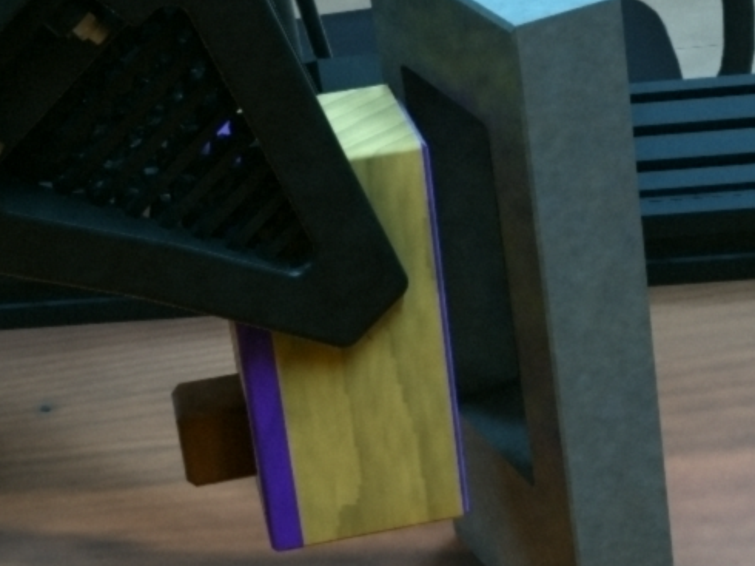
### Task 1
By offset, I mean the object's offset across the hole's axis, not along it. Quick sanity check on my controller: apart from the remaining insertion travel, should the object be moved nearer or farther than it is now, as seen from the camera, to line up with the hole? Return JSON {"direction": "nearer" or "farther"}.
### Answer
{"direction": "farther"}
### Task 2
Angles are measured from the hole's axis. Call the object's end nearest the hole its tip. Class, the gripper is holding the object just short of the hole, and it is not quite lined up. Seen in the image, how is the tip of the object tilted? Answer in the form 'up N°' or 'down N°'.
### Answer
down 8°
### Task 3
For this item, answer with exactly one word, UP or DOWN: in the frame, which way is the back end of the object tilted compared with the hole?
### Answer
UP
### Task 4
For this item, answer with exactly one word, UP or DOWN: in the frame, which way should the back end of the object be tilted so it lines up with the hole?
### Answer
DOWN
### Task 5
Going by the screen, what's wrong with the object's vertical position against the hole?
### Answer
It's low
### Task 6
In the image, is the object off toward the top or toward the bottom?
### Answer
Bottom
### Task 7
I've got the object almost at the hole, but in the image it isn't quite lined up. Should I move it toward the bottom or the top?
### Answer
top
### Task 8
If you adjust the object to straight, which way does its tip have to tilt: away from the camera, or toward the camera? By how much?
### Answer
Away from the camera, 10 degrees
